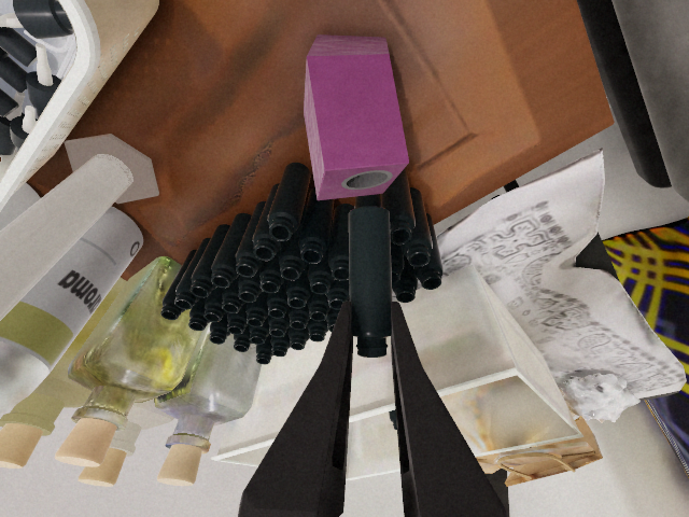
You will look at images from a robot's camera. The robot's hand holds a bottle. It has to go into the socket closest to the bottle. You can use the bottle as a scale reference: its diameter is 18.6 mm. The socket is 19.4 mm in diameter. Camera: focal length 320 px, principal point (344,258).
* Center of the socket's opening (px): (366,180)
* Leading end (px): (368,211)
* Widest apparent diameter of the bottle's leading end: 41 px
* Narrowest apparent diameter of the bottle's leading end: 12 px
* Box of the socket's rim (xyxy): [346, 172, 387, 188]
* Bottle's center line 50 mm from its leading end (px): (371,322)
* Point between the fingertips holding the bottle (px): (371,307)
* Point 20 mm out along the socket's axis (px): (374,222)
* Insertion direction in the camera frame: [-0.16, -0.98, 0.10]
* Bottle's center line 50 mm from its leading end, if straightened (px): (387,320)
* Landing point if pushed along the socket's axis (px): (363,179)
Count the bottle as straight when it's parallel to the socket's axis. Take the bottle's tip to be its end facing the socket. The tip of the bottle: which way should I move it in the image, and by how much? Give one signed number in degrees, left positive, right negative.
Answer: 8°
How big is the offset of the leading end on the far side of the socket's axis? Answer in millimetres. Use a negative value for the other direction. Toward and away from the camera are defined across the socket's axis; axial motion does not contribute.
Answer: -2.2
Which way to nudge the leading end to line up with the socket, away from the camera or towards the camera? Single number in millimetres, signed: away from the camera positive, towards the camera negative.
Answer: 2.2
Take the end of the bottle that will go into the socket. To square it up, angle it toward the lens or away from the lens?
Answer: Toward the lens
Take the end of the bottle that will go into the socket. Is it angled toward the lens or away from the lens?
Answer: Away from the lens
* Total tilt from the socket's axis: 9 deg
